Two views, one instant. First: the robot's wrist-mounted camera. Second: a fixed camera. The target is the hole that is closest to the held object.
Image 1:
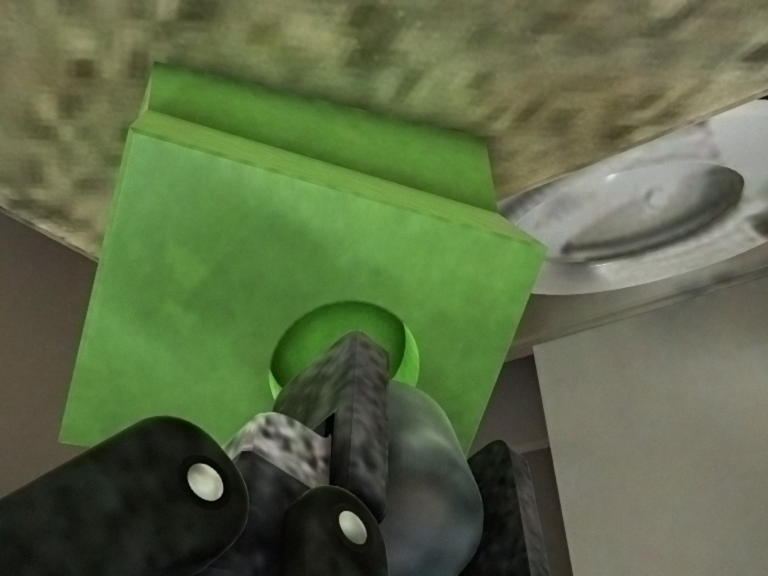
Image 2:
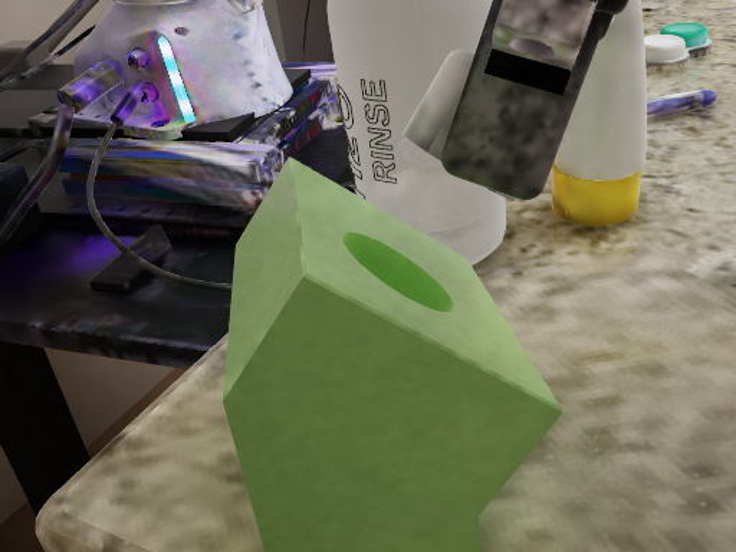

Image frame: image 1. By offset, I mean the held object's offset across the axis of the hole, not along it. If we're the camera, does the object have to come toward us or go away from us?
toward us
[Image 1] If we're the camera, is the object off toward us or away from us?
away from us
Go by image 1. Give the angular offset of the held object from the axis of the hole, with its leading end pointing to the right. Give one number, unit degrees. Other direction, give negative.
4
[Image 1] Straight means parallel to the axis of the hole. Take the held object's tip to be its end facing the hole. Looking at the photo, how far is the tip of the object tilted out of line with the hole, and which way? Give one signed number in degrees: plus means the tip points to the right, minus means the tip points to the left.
4°
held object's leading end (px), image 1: [371, 455]
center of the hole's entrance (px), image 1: [345, 371]
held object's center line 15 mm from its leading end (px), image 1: [382, 507]
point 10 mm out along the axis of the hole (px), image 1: [352, 392]
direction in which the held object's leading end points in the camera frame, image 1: [-0.13, -0.34, 0.93]
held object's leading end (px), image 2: [459, 167]
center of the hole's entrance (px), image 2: [398, 270]
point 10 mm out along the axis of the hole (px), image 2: [421, 237]
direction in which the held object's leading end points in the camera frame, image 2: [-0.50, 0.83, 0.24]
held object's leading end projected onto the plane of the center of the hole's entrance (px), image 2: [390, 267]
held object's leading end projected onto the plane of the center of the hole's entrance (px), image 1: [347, 383]
